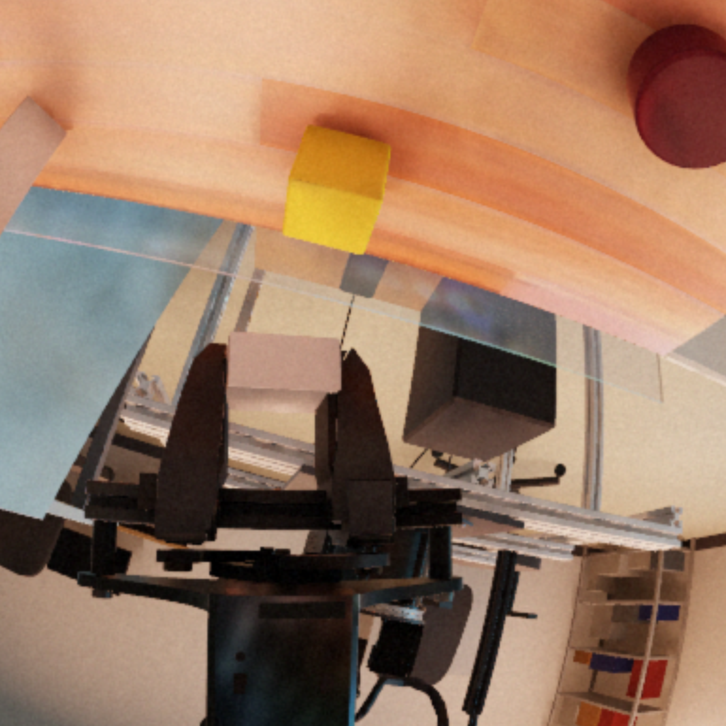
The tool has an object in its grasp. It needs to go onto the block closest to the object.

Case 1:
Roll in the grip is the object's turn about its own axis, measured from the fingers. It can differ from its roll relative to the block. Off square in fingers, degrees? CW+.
+5.7°
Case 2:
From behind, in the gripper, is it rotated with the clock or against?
with
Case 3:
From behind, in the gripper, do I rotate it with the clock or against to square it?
against
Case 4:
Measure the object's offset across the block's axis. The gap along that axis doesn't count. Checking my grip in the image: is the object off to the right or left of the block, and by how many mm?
Left, 4.7 mm
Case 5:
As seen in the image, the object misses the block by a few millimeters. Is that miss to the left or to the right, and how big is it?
To the left, 4.7 mm
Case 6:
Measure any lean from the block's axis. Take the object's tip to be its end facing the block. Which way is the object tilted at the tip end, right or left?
Left
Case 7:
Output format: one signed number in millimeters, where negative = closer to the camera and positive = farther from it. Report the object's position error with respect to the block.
4.4
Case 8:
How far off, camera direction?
4.4 mm too far from the camera.
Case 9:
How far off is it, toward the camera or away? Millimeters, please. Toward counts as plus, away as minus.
-4.4 mm
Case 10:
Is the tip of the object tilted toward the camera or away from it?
toward
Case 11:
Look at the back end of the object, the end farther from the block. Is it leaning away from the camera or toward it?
Away
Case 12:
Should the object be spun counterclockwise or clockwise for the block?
Counterclockwise
